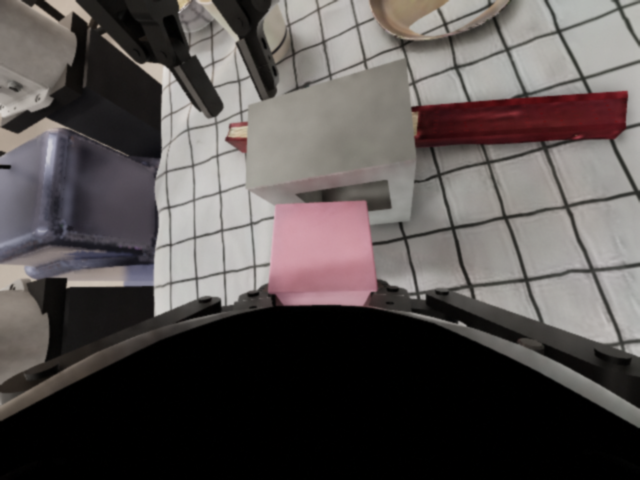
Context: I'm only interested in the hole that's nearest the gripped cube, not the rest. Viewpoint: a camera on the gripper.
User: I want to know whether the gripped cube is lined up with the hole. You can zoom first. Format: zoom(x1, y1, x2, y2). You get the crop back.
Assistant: zoom(180, 130, 440, 390)
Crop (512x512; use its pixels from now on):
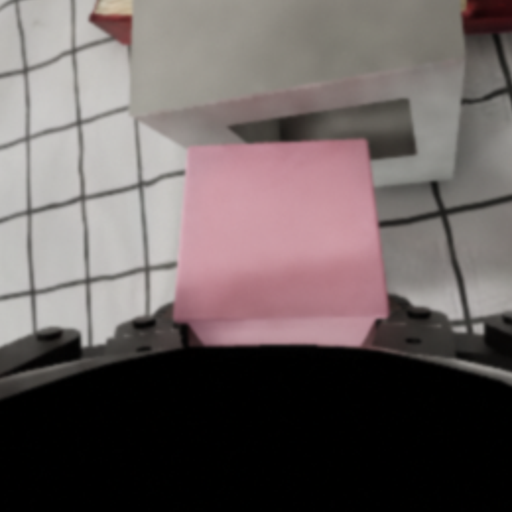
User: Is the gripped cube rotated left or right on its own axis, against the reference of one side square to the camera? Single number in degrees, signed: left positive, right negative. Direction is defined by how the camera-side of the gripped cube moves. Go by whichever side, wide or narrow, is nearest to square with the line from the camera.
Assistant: 1
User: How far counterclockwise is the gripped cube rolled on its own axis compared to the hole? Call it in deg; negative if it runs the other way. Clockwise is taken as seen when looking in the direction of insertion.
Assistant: -17
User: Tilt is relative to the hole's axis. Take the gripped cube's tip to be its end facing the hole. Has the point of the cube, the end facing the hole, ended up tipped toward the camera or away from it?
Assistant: Away from it
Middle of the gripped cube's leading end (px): (279, 187)
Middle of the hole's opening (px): (331, 141)
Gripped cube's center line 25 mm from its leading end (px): (281, 258)
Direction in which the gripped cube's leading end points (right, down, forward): [-0.02, -0.88, 0.47]
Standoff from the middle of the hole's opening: 15.2 mm
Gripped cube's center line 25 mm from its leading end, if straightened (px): (281, 264)
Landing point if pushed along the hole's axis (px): (278, 142)
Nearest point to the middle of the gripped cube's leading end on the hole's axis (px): (333, 186)
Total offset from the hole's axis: 17.6 mm
